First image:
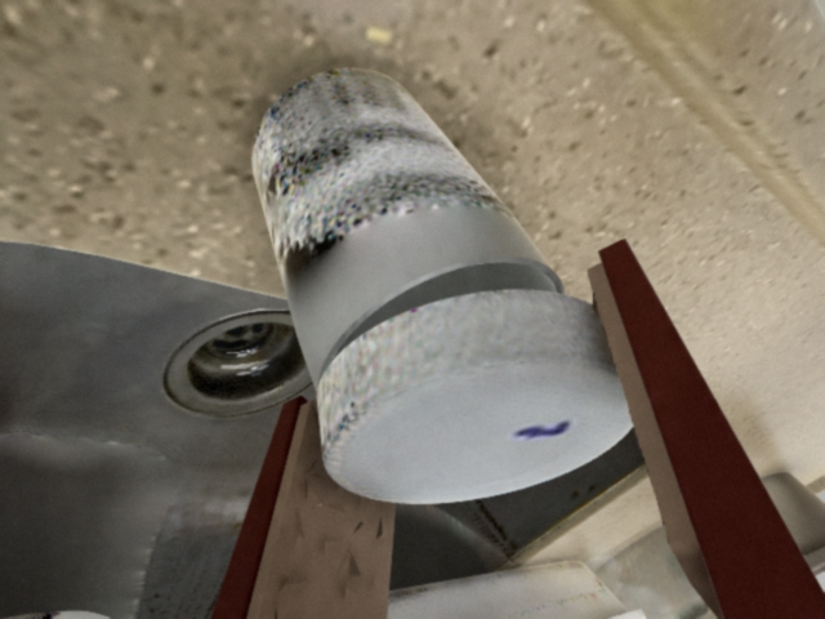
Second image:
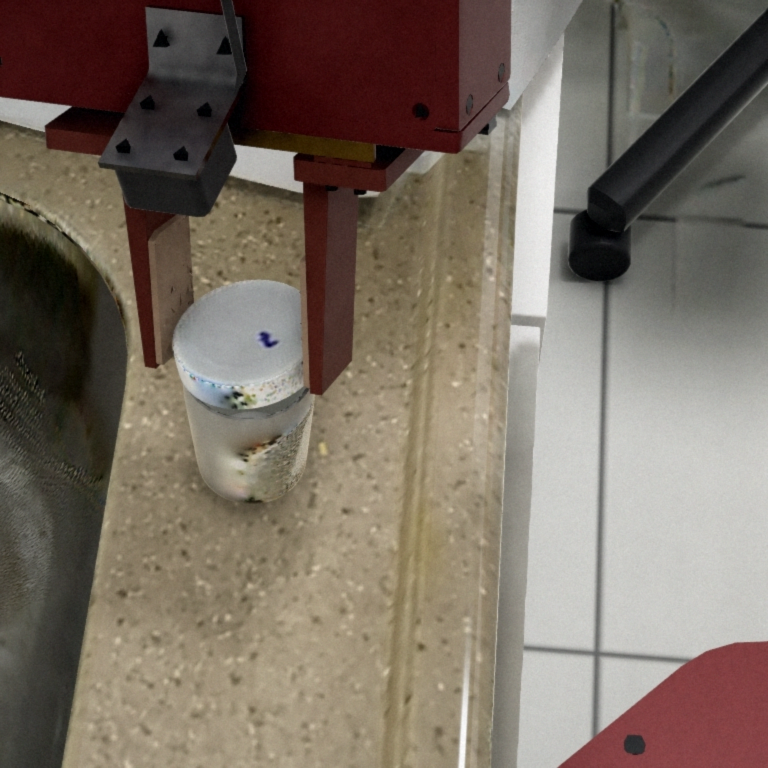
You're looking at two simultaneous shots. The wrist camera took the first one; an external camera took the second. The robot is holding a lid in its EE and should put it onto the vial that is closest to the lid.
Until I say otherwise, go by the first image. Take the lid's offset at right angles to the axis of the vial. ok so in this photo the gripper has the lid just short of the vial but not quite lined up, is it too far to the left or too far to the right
too far to the right

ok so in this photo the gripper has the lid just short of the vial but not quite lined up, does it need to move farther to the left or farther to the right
farther to the left

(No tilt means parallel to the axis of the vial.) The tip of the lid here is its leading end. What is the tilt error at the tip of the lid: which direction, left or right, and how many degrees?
Right, 13°
